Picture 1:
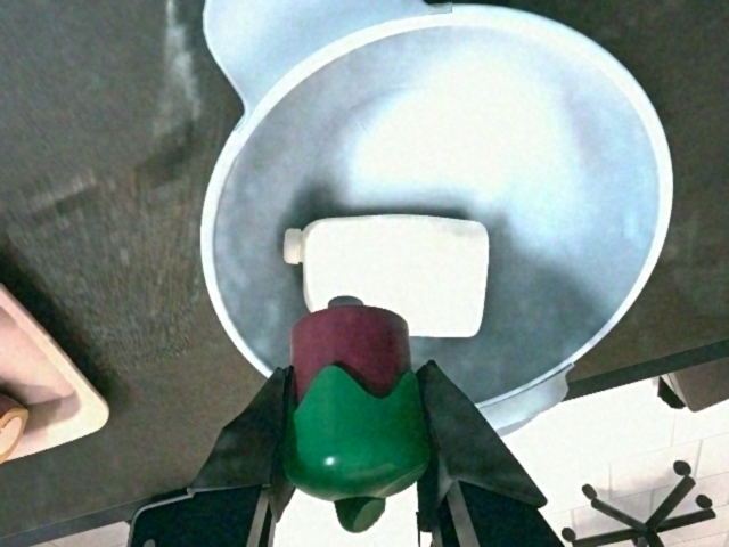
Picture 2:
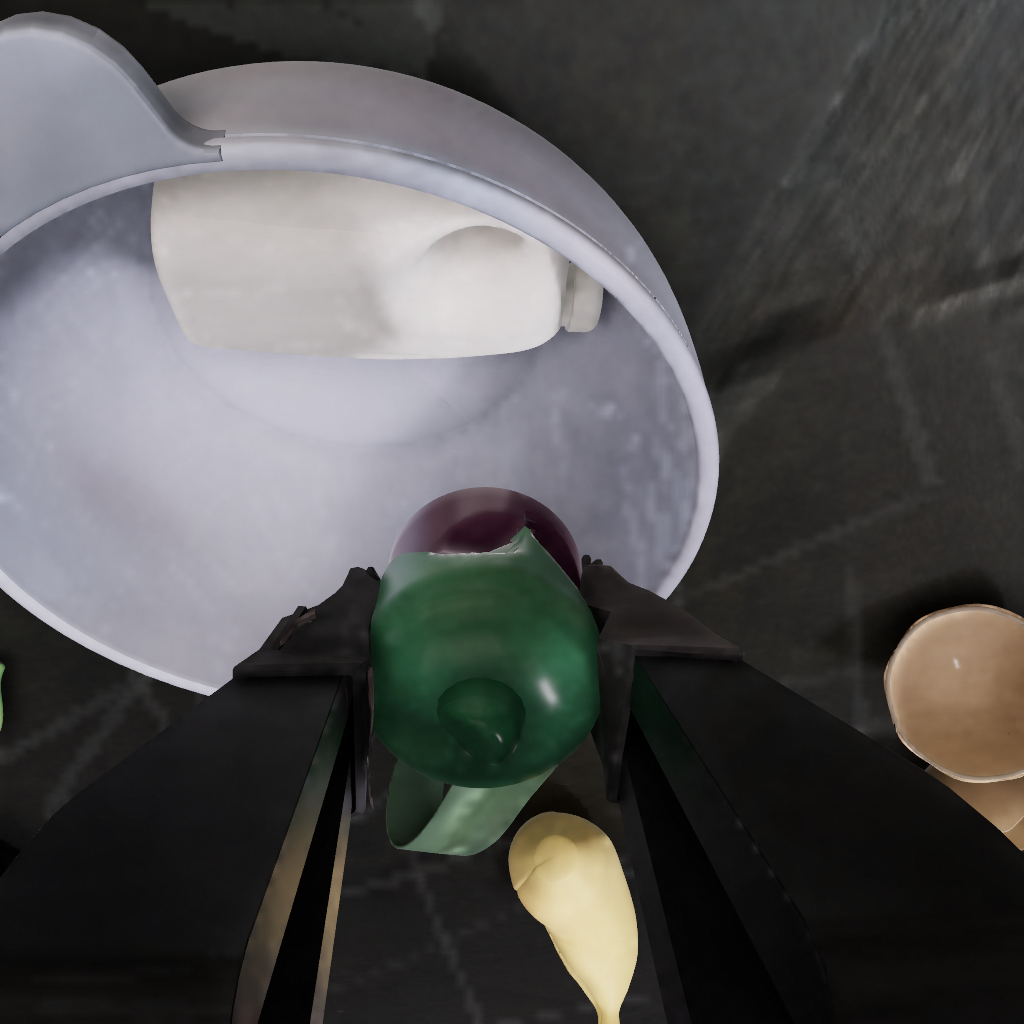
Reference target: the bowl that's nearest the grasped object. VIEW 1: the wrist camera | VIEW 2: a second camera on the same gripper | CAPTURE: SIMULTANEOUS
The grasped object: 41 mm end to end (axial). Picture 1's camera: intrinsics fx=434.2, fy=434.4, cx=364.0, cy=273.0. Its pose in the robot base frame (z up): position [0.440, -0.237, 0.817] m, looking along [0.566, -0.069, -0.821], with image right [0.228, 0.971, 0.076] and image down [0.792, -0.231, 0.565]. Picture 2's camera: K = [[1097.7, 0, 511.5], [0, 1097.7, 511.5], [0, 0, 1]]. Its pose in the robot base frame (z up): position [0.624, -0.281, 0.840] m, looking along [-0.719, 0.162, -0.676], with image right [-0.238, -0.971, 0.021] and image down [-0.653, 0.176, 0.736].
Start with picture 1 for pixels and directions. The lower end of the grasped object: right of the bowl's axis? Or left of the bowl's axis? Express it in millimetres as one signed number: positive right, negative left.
-25

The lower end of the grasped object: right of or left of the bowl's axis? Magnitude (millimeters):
left, 25 mm

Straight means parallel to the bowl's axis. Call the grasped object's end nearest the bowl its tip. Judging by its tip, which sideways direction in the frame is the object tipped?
Right

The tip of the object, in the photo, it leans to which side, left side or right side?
right

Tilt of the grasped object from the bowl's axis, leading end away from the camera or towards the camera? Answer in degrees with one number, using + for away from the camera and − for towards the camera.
-23

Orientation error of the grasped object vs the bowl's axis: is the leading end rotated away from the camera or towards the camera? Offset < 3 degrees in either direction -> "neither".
towards
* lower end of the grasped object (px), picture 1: [349, 330]
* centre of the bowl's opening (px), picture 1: [439, 273]
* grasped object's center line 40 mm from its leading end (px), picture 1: [360, 528]
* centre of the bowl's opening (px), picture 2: [326, 505]
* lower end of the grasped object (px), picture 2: [484, 572]
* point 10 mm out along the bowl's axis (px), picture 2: [319, 554]
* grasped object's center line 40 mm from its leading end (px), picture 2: [483, 740]
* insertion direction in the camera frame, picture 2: [-0.02, -0.74, 0.68]
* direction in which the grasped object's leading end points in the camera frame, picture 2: [-0.02, -0.41, 0.91]
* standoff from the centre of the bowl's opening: 17 mm
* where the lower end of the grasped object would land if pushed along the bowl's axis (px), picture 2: [484, 487]
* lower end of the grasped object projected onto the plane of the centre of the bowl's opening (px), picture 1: [346, 287]

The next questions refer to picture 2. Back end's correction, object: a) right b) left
a

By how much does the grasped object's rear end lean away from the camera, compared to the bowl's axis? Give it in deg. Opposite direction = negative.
-23

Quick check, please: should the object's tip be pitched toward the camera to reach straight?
Yes

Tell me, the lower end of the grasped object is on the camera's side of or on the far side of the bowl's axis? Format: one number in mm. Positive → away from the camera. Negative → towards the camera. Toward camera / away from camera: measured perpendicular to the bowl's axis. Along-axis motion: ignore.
-6

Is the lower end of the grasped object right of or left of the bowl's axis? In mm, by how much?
right, 24 mm

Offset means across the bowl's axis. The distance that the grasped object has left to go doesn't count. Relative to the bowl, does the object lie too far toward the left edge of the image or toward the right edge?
It lies too far toward the right edge.
